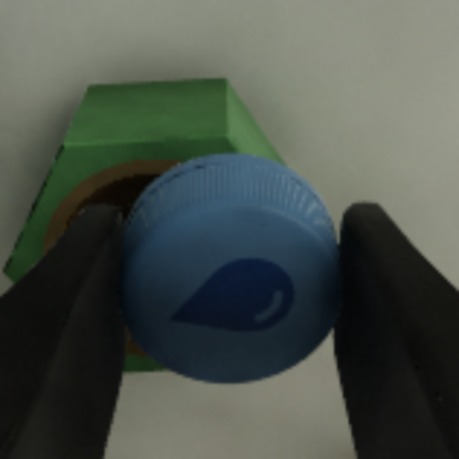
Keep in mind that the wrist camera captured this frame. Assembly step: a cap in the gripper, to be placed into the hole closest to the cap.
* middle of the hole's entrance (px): (158, 263)
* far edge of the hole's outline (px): (155, 345)
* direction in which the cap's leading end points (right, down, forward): [-0.06, -0.43, 0.90]
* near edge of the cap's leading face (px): (236, 152)

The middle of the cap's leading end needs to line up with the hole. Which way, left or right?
left

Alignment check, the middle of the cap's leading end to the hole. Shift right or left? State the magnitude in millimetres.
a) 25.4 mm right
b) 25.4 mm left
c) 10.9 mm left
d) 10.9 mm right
c
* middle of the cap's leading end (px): (229, 247)

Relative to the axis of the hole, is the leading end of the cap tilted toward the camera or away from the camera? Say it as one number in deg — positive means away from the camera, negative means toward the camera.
-3
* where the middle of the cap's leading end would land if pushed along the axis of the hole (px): (228, 218)

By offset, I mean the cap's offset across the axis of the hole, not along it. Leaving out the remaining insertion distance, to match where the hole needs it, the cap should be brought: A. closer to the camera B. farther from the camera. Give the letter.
B

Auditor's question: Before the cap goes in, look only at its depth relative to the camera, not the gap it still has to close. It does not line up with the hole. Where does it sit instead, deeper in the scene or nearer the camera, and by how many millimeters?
Nearer the camera, 8.7 mm
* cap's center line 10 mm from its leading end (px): (231, 286)
